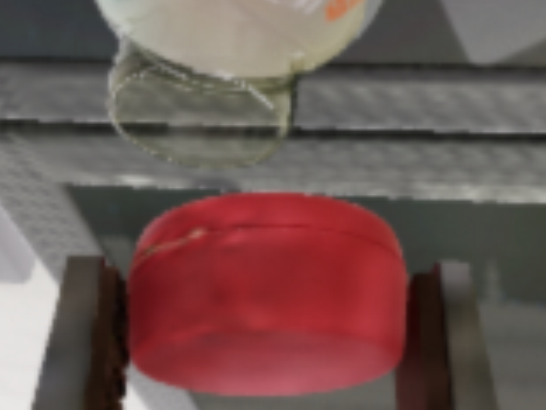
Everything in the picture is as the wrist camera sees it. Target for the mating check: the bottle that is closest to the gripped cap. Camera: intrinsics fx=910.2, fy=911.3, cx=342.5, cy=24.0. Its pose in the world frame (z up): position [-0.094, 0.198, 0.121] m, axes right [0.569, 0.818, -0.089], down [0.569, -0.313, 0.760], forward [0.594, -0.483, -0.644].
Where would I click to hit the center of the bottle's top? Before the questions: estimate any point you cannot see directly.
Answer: (196, 122)

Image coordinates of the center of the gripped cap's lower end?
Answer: (269, 240)

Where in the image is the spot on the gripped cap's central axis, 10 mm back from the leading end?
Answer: (268, 308)

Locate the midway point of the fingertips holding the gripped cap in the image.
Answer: (269, 293)

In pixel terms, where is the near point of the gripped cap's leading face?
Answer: (287, 187)

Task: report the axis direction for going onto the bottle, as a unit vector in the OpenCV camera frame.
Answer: [0.09, -0.76, 0.64]

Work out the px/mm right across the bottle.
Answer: 6.1

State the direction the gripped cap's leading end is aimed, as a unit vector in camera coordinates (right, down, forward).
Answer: [-0.03, -0.82, 0.57]

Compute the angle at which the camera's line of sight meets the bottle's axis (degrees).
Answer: 57

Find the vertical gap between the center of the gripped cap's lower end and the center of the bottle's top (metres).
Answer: 0.021

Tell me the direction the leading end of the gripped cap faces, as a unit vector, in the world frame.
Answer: [-0.15, -0.04, -0.99]

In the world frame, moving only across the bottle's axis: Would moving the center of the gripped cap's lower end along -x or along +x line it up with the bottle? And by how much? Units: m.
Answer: 0.007 m -x

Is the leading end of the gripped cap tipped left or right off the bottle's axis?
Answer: Left

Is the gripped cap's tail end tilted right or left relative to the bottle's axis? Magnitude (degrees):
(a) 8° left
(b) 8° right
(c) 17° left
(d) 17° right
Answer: b

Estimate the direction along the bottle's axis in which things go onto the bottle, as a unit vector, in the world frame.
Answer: [0.00, 0.00, -1.00]

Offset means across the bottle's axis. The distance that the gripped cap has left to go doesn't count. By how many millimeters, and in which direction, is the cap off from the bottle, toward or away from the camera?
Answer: 5 mm toward the camera

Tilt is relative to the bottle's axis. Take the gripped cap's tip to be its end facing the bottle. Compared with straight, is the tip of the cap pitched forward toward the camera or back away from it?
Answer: The tip is pitched forward toward the camera.

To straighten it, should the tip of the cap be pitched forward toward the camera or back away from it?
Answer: The tip should be pitched back away from the camera.

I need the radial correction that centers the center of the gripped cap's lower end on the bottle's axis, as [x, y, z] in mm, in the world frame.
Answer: [-6.7, -14.0, 0.0]

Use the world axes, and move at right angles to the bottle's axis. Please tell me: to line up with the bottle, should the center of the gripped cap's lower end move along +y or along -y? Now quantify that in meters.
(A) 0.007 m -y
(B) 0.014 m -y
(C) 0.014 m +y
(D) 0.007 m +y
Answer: B
